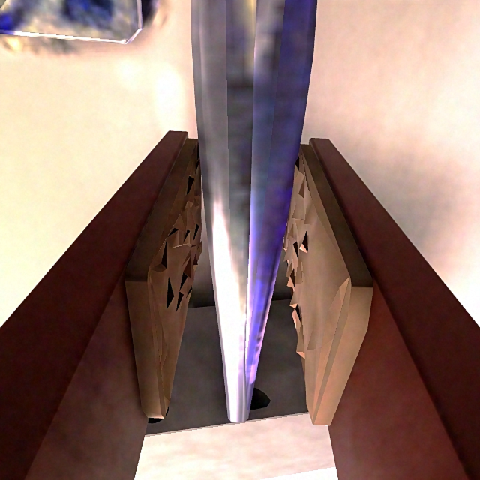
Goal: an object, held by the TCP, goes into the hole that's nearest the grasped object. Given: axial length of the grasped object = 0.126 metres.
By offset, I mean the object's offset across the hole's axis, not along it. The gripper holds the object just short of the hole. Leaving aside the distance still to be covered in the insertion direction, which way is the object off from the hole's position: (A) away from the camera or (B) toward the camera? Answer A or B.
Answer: B
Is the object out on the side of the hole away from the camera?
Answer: No
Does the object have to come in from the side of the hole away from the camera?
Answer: No
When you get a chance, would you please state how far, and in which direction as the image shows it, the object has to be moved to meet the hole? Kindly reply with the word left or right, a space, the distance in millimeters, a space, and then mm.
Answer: right 2.7 mm
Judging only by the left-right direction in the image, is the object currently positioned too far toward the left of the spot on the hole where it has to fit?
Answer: Yes
